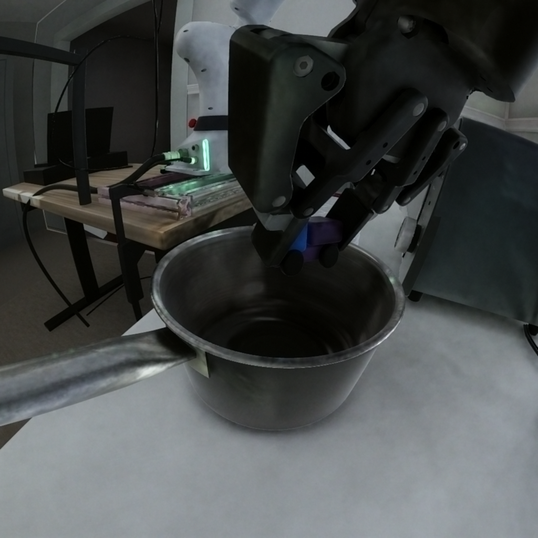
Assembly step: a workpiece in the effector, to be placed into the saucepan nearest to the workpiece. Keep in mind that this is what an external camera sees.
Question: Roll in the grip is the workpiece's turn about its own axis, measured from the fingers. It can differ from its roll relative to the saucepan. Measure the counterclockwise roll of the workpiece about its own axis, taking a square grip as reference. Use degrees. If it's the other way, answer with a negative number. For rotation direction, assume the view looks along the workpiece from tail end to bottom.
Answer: -4
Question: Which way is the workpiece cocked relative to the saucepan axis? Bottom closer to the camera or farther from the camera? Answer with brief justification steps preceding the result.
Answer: Bottom at (299, 266)
20 mm back along its center line: (301, 233)
If it were straight, that would be at (302, 235)
The difference has a component of 2.0 px farther from the camera
At about 0.62 px/mm, that's 2.0 / 0.62 = 3.2 mm
Its tail end leans asin(3.2 / 20) = 9° that way, so its bottom points closer to the camera
Answer: Closer
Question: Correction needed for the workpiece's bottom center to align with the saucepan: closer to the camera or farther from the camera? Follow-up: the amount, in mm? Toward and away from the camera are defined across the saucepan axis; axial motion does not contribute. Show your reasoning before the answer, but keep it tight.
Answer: Bottom at (299, 266), saucepan at (279, 268)
Gap along the axis ≈ 3.4 mm
Pushed straight in, it lands at (298, 271)
Its miss has a component of 0.8 px closer to the camera
Scale that way ≈ 0.78 px/mm
Offset = 0.8 / 0.78 = 1.0 mm
Answer: 1.0 mm farther
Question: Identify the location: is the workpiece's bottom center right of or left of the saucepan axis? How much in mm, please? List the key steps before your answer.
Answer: Bottom at (299, 266), saucepan at (279, 268)
Gap along the axis ≈ 3.4 mm
Pushed straight in, it lands at (298, 271)
Its miss has a component of 19.1 px right
Scale that way ≈ 1.64 px/mm
Offset = 19.1 / 1.64 = 11.6 mm
Answer: 11.6 mm right
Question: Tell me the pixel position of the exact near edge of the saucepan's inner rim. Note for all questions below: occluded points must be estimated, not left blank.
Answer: (264, 356)
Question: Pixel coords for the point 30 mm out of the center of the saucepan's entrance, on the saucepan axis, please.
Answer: (283, 221)
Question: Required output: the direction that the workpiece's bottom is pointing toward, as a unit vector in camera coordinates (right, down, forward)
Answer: [-0.02, 0.94, 0.33]
